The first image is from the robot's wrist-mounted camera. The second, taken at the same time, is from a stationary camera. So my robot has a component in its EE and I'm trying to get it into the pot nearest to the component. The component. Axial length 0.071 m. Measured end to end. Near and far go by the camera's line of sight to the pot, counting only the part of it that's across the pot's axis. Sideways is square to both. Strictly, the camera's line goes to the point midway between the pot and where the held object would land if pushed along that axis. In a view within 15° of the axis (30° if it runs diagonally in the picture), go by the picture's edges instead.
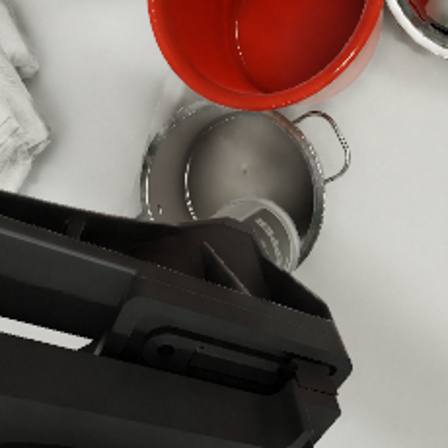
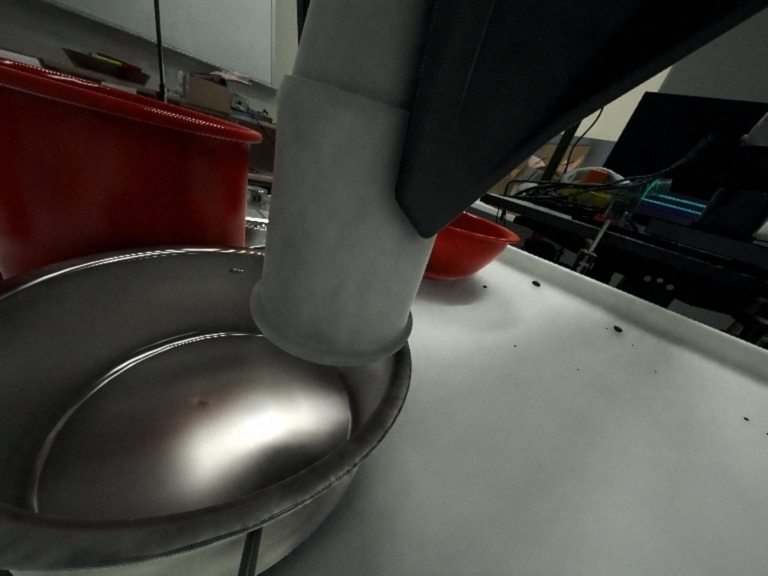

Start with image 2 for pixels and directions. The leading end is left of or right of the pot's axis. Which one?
right
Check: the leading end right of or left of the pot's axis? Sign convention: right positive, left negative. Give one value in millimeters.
26.3
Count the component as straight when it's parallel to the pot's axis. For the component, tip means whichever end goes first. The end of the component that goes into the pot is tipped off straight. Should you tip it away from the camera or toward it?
toward
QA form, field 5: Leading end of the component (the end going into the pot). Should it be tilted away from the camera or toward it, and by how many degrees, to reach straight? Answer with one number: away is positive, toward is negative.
-6°
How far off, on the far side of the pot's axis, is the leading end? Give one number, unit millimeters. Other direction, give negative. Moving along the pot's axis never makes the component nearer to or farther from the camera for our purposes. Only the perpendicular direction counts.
2.1
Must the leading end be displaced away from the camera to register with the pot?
no
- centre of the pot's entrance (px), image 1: [225, 197]
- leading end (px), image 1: [254, 242]
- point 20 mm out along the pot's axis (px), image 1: [209, 203]
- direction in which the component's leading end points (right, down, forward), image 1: [0.42, -0.18, 0.89]
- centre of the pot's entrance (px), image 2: [236, 315]
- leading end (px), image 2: [336, 307]
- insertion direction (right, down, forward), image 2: [-0.27, 0.87, 0.42]
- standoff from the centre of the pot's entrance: 4.9 mm
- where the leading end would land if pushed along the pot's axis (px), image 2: [333, 320]
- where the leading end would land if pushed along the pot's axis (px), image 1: [257, 239]
